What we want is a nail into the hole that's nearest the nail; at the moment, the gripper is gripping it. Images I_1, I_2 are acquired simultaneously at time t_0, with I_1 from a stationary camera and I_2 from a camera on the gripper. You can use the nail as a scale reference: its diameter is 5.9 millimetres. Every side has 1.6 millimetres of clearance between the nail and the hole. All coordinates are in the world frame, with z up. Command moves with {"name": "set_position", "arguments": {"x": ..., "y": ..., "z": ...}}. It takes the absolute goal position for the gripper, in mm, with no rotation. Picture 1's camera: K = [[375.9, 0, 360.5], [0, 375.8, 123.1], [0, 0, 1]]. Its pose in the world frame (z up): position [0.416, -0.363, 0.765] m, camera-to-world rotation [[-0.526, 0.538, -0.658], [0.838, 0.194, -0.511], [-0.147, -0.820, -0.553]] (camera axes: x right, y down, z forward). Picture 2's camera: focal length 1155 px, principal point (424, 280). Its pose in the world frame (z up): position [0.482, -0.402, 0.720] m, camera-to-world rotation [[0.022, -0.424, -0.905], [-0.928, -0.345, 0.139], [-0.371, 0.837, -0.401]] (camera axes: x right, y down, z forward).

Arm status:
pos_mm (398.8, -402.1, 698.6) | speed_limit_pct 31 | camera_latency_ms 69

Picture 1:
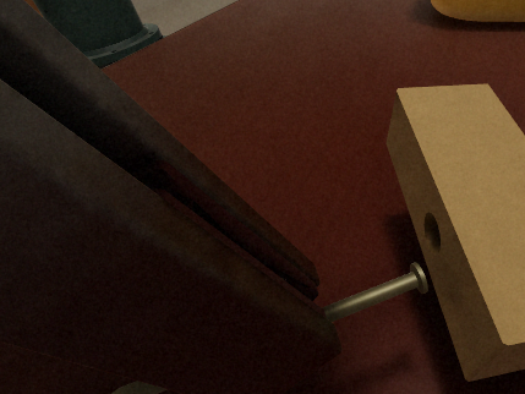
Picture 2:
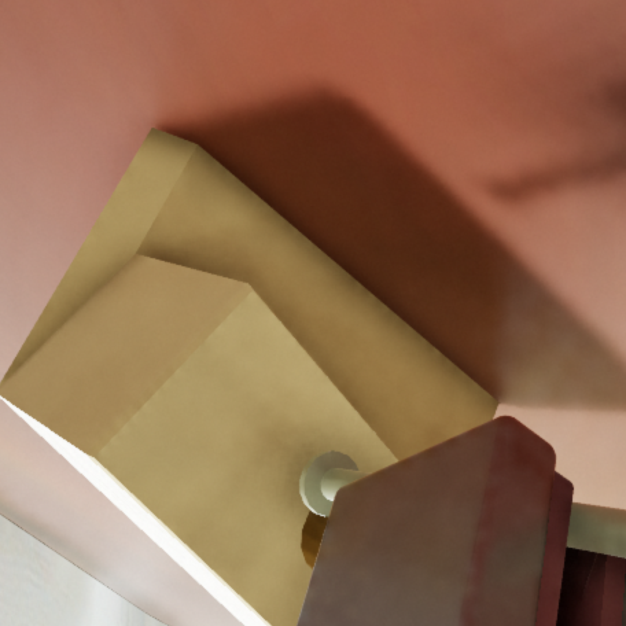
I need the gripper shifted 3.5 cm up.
{"name": "set_position", "arguments": {"x": 398.8, "y": -402.1, "z": 733.6}}
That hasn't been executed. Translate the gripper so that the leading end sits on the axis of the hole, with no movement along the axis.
{"name": "set_position", "arguments": {"x": 392.6, "y": -407.3, "z": 701.5}}
